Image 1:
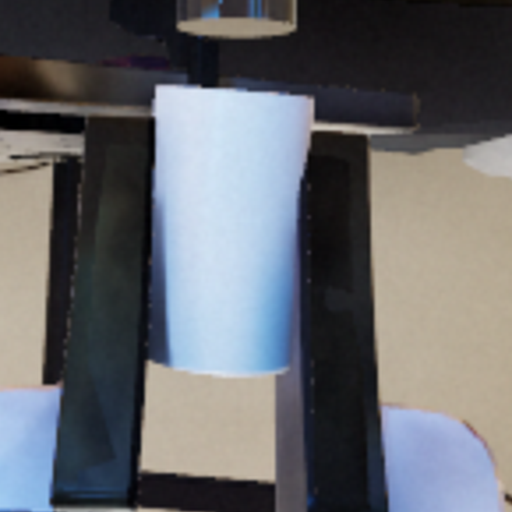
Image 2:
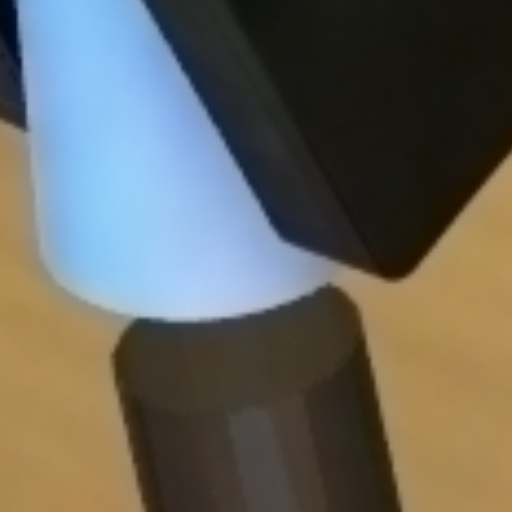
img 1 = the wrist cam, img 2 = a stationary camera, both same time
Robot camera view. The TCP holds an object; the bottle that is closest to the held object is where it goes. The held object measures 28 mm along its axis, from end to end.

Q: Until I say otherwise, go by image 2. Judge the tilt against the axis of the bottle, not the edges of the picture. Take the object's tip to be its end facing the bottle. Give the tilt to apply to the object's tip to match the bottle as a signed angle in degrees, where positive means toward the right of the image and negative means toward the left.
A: +5.5°
